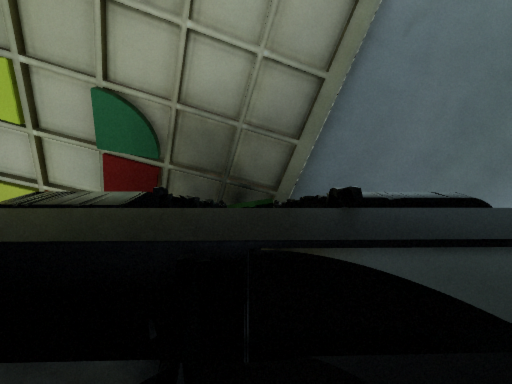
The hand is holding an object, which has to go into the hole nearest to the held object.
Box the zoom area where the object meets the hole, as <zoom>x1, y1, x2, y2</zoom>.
<zoom>200, 140, 320, 260</zoom>
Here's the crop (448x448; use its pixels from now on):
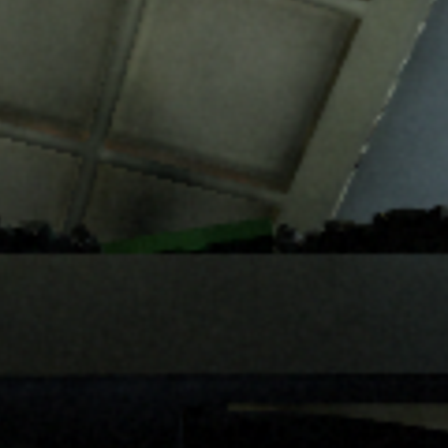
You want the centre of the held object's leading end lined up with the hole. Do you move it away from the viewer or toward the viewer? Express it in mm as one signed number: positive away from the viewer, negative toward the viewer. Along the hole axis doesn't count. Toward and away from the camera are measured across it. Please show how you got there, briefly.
Leading end at (190, 309), hole at (165, 260)
Gap along the axis ≈ 13.1 mm
Pushed straight in, it lands at (189, 254)
Its miss has a component of 5.9 px toward the viewer
Scale that way ≈ 5.43 px/mm
Offset = 5.9 / 5.43 = 1.1 mm
Answer: 1.1
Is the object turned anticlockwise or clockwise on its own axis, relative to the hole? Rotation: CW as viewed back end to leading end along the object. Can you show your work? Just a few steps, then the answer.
Across its leading end, its midline runs from (97, 323) to (283, 294)
Matched to the hole, that would run from (97, 287) to (278, 329)
So it's rolled about 27° anticlockwise
Answer: anticlockwise
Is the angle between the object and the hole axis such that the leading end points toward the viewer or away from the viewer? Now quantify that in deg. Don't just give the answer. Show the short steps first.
Leading end at (190, 309)
10 mm back along its center line: (190, 358)
If it were straight, that would be at (190, 358)
The difference has a component of 0.6 px toward the viewer
At about 6.02 px/mm, that's 0.6 / 6.02 = 0.1 mm
Its back end leans asin(0.1 / 10) = 1° that way, so its leading end points away from the viewer
Answer: 1 degree away
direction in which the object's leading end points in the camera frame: [-0.03, -0.50, 0.87]
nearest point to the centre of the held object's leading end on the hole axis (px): (164, 315)
